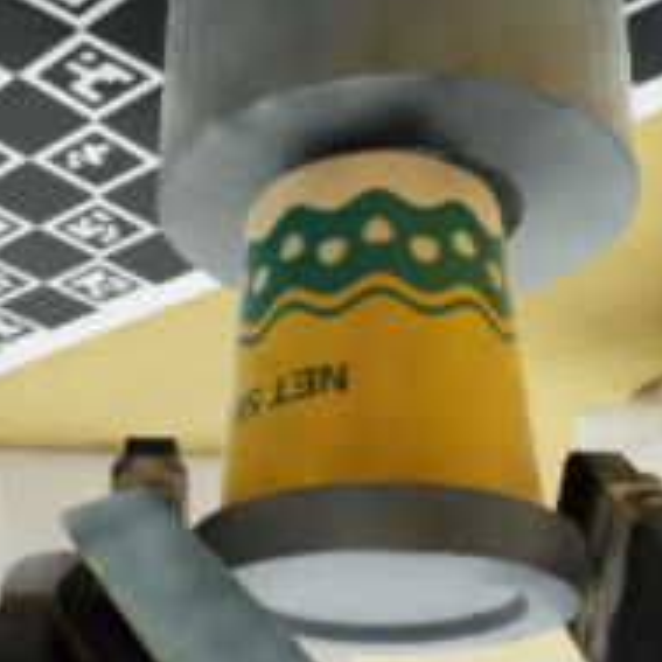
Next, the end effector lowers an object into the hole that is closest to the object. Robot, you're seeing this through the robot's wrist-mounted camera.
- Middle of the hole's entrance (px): (390, 218)
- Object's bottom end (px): (371, 223)
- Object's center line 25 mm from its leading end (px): (375, 381)
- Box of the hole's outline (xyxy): [261, 148, 523, 277]
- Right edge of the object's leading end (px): (499, 217)
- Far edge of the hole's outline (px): (389, 277)
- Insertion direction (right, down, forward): [0.05, -0.94, 0.35]
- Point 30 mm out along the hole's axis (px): (392, 404)
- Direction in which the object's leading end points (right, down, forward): [0.04, -0.91, 0.40]
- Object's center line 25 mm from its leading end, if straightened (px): (371, 386)
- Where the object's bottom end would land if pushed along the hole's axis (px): (371, 186)
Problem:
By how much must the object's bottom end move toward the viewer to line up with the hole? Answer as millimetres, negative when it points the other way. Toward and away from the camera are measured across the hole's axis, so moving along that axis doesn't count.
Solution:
-9.5
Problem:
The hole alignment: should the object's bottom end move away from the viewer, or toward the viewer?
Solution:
Away
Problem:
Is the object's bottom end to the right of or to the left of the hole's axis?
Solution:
Left
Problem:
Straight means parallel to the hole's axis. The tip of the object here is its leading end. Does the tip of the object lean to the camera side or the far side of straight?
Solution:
It leans to the far side, by 3°.
